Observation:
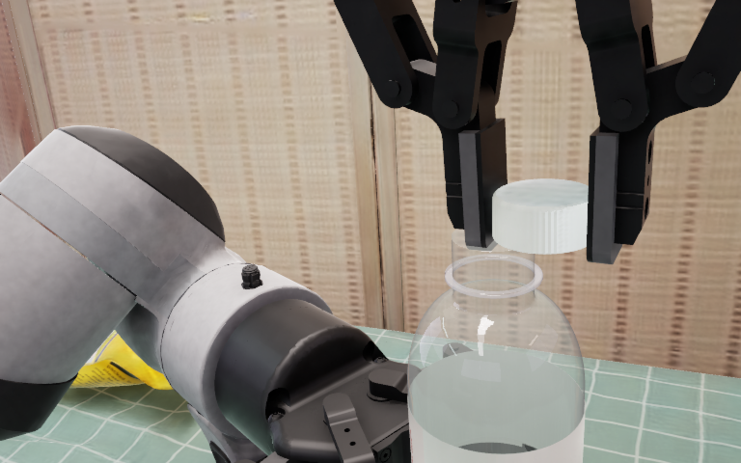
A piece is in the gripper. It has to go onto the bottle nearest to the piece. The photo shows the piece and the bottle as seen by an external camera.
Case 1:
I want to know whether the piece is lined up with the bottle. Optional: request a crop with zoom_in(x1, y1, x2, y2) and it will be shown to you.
zoom_in(380, 70, 680, 370)
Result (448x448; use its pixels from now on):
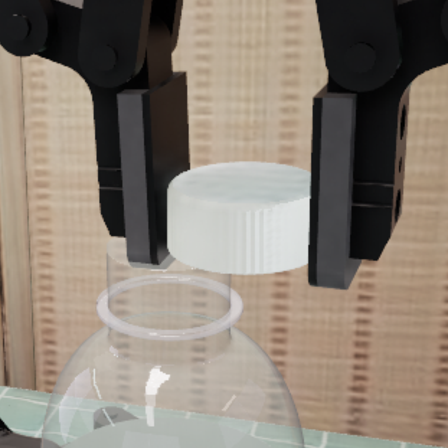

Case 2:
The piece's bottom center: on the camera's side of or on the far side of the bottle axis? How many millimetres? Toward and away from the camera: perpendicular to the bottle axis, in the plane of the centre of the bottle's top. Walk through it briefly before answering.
Bottom at x=244, y=246, bottle at x=168, y=245
Gap along the axis ≈ 1.9 mm
Pushed straight on, it lands at x=243, y=255
Its miss has a component of 9.5 px towards the camera
Scale that way ≈ 1.8 px/mm
Offset = 9.5 / 1.8 = 5.3 mm
Answer: camera's side, 5.3 mm

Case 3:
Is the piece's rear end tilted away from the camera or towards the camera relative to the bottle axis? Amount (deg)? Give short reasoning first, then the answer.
Bottom at x=244, y=246
10 mm back along its center line: x=244, y=199
If it were straight, that would be at x=244, y=199
The difference has a component of 0.2 px away from the camera
At about 1.65 px/mm, that's 0.2 / 1.65 = 0.1 mm
Its rear end leans asin(0.1 / 10) = 1° that way, so its bottom points towards the camera
Answer: away, 1°

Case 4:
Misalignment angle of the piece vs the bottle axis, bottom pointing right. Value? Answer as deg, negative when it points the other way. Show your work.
Bottom at x=244, y=246
10 mm back along its center line: x=244, y=199
If it were straight, that would be at x=244, y=199
The difference has a component of 0.4 px left
At about 5.2 px/mm, that's 0.4 / 5.2 = 0.1 mm
Its rear end leans asin(0.1 / 10) = 1° that way, so its bottom points right
Answer: 1
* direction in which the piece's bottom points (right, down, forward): [0.08, 0.94, 0.34]
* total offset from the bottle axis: 16.2 mm
